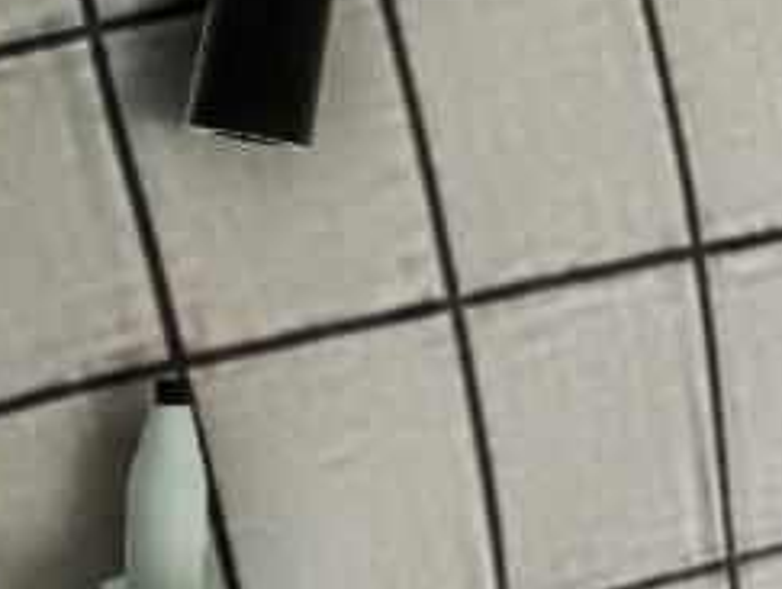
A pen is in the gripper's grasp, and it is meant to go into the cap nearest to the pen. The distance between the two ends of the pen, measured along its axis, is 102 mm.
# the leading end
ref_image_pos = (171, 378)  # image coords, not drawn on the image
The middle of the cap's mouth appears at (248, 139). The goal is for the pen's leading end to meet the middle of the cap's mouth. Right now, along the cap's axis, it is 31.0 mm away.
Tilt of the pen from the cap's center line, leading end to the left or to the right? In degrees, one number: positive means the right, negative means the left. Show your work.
Leading end at (171, 378)
20 mm back along its center line: (166, 534)
If it were straight, that would be at (145, 529)
The difference has a component of 21.2 px to the right
At about 7.76 px/mm, that's 21.2 / 7.76 = 2.7 mm
Its back end leans asin(2.7 / 20) = 8° that way, so its leading end points to the left
Answer: -8

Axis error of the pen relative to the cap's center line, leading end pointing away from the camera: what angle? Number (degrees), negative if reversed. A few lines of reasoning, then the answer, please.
If it were straight, the pen would be seen about 99° from end-on
It's seen about 95° from end-on
Its back end leans 99 - 95 = 4° nearer to the camera, so its leading end points further from the camera
Answer: 4

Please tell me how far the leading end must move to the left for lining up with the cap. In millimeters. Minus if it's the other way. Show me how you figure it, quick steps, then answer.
Leading end at (171, 378), cap at (248, 139)
Gap along the axis ≈ 31.0 mm
Pushed straight in, it lands at (215, 134)
Its miss has a component of 33.9 px to the left
Scale that way ≈ 8.21 px/mm
Offset = 33.9 / 8.21 = 4.1 mm
Answer: -4.1
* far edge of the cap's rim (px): (247, 141)
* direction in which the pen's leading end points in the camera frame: [0.04, -0.99, -0.16]
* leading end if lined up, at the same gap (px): (204, 387)
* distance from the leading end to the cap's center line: 4.6 mm
